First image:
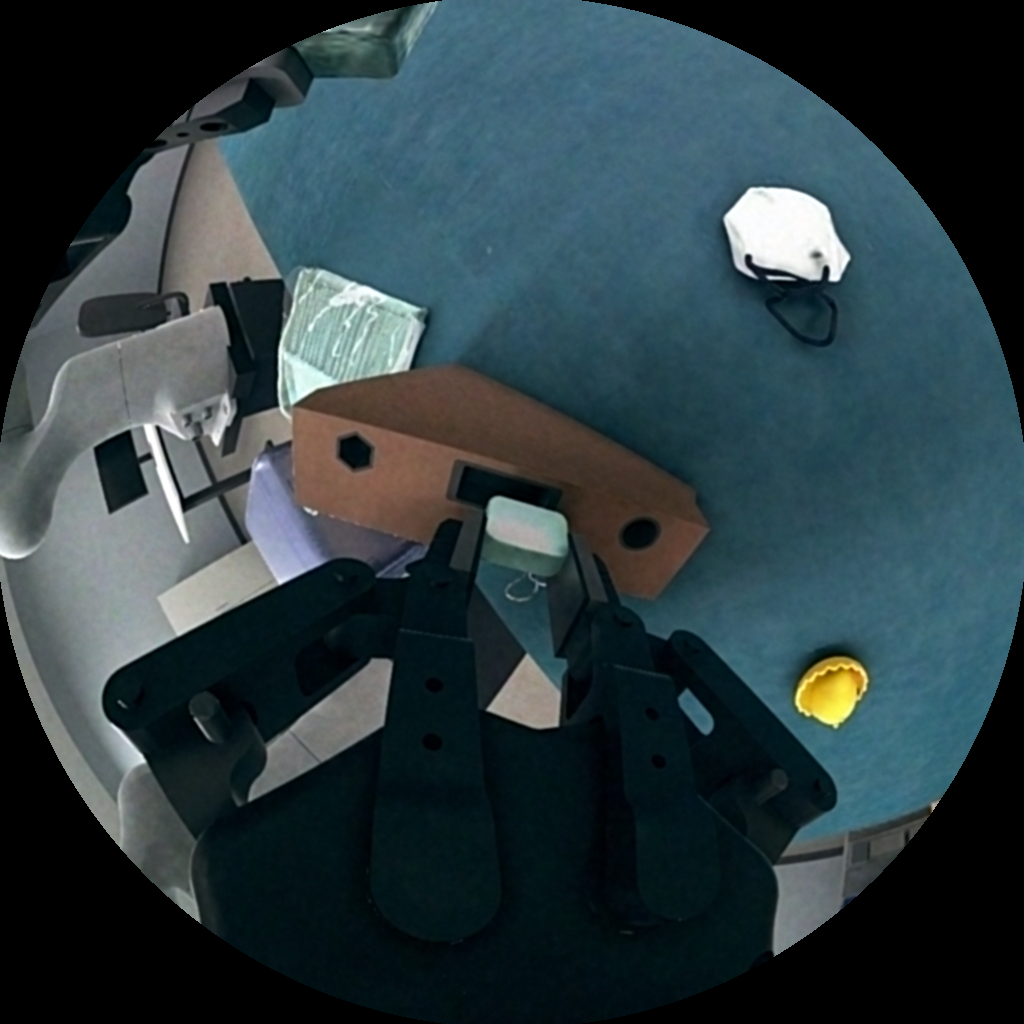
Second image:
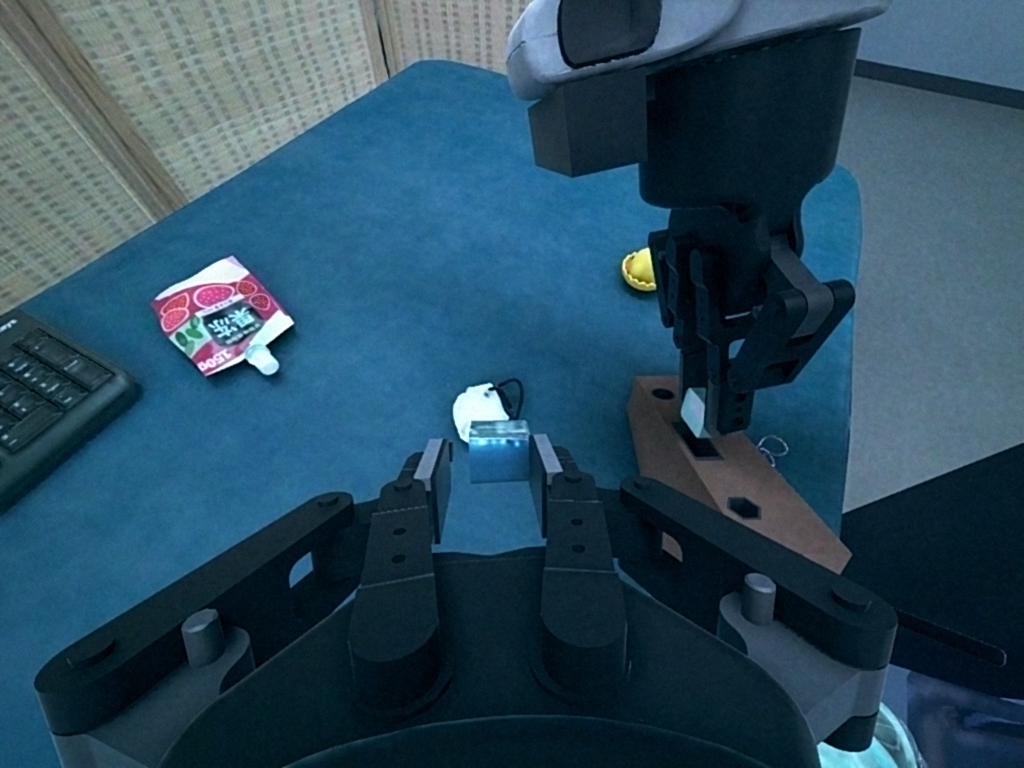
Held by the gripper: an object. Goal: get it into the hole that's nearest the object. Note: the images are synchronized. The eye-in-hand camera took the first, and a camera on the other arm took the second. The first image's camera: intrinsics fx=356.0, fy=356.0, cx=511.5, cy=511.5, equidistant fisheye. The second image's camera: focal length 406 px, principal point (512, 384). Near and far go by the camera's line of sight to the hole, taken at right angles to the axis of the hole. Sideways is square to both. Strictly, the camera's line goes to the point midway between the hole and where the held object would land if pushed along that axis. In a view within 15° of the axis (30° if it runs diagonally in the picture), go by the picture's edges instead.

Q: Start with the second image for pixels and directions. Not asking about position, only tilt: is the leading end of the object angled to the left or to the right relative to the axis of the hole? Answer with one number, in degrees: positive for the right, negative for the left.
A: 0
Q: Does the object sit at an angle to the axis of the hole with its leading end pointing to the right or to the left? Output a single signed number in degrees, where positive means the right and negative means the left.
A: 0
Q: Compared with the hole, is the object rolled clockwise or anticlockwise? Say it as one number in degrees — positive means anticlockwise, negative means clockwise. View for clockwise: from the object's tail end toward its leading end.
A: +1
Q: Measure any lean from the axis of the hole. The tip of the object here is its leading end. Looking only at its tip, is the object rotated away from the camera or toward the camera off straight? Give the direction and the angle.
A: Away from the camera, 2°
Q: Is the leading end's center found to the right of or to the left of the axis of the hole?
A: left
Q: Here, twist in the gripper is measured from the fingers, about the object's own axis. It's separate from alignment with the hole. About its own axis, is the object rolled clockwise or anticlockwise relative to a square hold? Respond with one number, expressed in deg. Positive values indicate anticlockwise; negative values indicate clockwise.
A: -1
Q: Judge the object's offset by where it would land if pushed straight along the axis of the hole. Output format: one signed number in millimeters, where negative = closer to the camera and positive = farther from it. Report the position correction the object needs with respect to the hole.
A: -10
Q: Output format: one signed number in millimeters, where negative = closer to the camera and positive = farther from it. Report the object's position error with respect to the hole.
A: 10
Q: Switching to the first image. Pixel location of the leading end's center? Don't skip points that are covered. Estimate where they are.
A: (525, 515)
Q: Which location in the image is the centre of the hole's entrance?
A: (503, 494)
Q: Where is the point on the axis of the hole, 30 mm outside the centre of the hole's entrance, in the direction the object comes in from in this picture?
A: (496, 554)
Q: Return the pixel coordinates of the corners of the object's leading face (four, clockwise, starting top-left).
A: (492, 494), (565, 515), (555, 535), (485, 516)
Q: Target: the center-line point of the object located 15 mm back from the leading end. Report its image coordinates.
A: (523, 544)
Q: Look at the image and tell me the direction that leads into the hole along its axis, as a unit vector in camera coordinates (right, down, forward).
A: [0.05, -0.59, 0.81]
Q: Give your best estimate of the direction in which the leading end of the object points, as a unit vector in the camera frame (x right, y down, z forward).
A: [0.07, -0.57, 0.82]
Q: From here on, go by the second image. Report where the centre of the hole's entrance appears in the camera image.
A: (695, 439)
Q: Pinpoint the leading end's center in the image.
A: (696, 426)
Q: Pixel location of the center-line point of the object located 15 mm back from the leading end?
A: (702, 405)
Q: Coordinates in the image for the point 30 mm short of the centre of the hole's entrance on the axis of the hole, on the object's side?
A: (707, 397)
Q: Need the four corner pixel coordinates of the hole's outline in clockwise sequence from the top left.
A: (674, 425), (695, 424), (719, 456), (695, 456)
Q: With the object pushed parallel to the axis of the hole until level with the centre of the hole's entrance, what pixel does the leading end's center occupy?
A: (694, 430)
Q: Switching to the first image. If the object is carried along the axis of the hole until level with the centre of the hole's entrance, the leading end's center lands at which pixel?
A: (525, 509)
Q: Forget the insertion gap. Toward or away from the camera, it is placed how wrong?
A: Too far away from the camera
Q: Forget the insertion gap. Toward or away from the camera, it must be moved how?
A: Toward the camera
